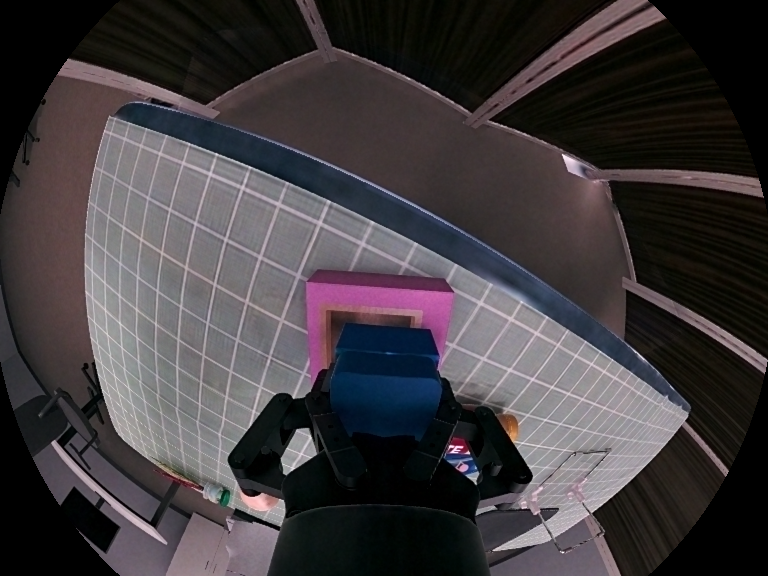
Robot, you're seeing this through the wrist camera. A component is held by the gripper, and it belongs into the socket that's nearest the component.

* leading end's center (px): x=384, y=362
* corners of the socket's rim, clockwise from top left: x=325, y=309, x=415, y=316, x=405, y=386, x=327, y=380
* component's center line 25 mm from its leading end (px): x=384, y=381
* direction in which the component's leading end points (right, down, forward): [0.01, -0.27, 0.96]
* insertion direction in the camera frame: [0.00, -0.32, 0.95]
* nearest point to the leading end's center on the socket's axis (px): x=367, y=356
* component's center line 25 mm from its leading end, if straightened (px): x=384, y=383
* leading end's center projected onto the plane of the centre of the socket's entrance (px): x=384, y=358
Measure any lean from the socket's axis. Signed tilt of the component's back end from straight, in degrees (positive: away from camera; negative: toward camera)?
-2.8°
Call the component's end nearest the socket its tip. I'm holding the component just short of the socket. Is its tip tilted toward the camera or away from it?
Away from the camera.
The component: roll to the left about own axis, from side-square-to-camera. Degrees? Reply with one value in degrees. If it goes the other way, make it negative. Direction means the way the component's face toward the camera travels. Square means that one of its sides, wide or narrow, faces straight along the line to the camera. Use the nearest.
-3.6
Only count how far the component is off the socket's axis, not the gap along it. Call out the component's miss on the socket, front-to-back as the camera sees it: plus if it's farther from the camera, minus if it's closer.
+5.2 mm
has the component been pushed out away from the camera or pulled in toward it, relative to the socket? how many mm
pushed out away from the camera, 5.2 mm
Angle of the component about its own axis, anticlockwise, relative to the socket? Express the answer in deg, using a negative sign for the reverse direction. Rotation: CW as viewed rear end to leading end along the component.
-0.4
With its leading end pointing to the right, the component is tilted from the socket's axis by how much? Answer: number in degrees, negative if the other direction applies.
0.8
